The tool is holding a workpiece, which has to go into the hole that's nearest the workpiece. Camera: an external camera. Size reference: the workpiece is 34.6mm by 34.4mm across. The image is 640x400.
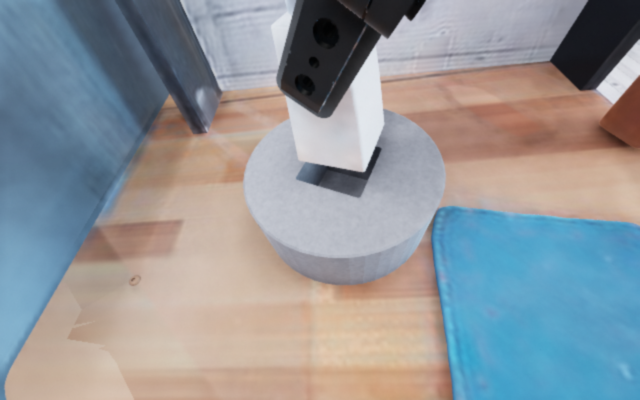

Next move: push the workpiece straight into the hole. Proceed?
No. Swing the workpiece's tail end 4 deg right, pivoting on its lower end. Shift the workpiece 2 mm left and 5 mm to the near side. Then slide it straight in.

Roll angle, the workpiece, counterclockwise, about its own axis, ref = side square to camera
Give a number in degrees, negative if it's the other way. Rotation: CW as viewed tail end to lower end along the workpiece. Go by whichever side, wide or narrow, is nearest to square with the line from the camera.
-25

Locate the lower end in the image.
(342, 142)

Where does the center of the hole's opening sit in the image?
(339, 163)

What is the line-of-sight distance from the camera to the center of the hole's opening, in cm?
13.1 cm

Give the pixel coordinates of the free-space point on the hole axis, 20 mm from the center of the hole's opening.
(337, 133)

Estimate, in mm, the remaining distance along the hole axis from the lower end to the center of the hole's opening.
10 mm

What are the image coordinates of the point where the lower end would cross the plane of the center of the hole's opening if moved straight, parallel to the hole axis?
(342, 156)

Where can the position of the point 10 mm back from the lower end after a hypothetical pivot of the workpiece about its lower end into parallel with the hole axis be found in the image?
(341, 126)
